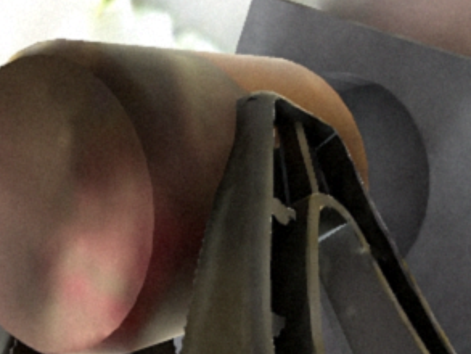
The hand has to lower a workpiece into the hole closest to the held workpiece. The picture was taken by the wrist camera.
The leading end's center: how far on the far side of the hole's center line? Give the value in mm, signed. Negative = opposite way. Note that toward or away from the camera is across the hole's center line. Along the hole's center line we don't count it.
0.6
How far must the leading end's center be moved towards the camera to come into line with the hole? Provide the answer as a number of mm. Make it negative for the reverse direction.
0.6
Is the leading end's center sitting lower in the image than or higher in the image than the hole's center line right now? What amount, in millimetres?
0.1 mm lower
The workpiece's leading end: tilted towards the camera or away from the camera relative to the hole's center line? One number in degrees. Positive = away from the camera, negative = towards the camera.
3
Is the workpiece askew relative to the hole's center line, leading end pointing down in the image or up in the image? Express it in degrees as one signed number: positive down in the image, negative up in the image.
-6
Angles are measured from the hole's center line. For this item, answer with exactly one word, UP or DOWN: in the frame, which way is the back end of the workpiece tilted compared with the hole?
DOWN
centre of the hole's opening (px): [326, 184]
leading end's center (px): [259, 179]
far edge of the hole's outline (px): [238, 177]
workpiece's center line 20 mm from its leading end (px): [165, 190]
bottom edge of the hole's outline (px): [317, 295]
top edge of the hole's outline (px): [335, 71]
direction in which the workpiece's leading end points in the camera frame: [0.58, -0.08, 0.81]
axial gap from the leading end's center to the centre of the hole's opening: 16.5 mm
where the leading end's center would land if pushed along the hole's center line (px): [323, 184]
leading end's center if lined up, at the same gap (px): [262, 178]
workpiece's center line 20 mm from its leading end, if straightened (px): [161, 171]
